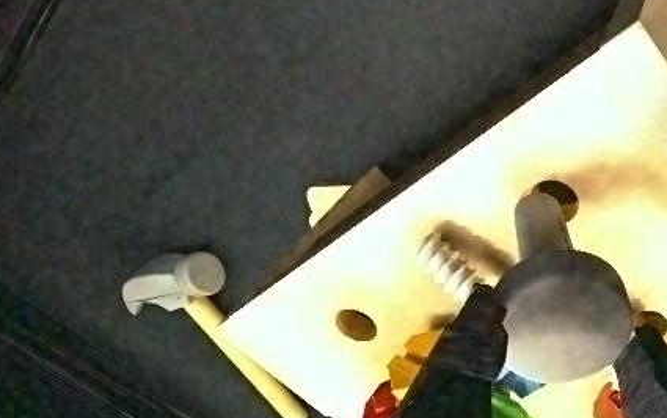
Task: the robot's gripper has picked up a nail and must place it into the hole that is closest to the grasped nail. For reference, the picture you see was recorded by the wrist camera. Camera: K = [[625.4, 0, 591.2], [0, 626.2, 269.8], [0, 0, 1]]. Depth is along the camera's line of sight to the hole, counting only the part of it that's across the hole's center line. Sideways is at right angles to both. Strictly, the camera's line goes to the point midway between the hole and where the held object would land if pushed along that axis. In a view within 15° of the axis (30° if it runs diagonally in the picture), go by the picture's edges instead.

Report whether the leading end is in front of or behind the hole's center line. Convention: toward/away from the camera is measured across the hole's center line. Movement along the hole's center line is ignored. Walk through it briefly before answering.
Leading end at [537, 213], hole at [553, 202]
Gap along the axis ≈ 6.1 mm
Pushed straight in, it lands at [541, 202]
Its miss has a component of 4.3 px away from the viewer
Scale that way ≈ 2.79 px/mm
Offset = 4.3 / 2.79 = 1.5 mm
Answer: behind

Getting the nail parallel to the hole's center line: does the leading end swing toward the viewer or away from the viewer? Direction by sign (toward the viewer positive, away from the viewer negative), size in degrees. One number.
+9

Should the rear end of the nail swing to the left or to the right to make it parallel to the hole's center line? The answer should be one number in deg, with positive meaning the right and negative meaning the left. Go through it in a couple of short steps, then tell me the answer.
Leading end at [537, 213]
50 mm back along its center line: [561, 320]
If it were straight, that would be at [490, 326]
The difference has a component of 63.4 px to the right
At about 4.35 px/mm, that's 63.4 / 4.35 = 14.6 mm
Its rear end leans asin(14.6 / 50) = 17° that way, so its leading end points to the left
Answer: -17
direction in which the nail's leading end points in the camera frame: [-0.18, -0.56, 0.81]
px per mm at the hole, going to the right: 3.3
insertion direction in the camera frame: [0.15, -0.60, 0.79]
